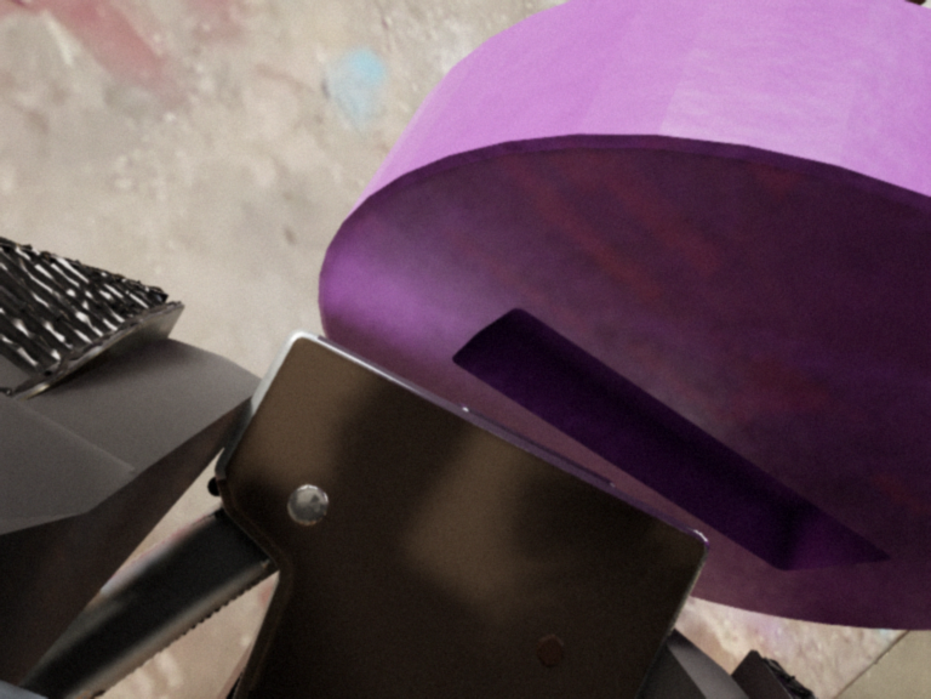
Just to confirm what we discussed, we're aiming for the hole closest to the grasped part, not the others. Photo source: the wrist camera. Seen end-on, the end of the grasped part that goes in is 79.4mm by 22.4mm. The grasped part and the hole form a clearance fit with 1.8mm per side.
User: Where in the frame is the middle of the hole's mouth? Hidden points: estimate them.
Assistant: (667, 456)

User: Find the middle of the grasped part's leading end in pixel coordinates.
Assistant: (501, 427)

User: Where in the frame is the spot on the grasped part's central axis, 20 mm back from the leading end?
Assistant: (452, 532)

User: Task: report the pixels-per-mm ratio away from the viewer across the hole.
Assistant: 2.7

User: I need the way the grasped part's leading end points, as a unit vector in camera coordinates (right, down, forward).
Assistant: [0.43, -0.88, 0.21]

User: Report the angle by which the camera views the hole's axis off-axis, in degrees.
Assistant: 62.2

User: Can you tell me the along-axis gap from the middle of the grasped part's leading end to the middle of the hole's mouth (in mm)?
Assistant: 8.1

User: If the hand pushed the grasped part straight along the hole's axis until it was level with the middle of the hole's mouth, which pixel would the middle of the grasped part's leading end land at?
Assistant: (517, 390)

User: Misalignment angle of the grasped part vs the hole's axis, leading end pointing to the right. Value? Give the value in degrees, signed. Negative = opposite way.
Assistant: 4.1

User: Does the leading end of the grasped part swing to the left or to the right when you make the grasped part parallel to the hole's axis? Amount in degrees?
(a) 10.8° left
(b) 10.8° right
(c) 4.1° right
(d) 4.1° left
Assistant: d

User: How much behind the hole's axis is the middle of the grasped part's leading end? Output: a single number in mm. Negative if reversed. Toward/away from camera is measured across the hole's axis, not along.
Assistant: -4.2

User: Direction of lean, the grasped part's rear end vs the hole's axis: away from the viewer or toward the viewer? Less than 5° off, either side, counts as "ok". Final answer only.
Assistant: away

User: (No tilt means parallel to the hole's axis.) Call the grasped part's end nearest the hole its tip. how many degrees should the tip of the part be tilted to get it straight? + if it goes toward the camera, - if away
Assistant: -17.4°

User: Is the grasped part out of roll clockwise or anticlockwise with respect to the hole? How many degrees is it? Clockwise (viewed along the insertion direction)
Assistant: 5.9° anticlockwise
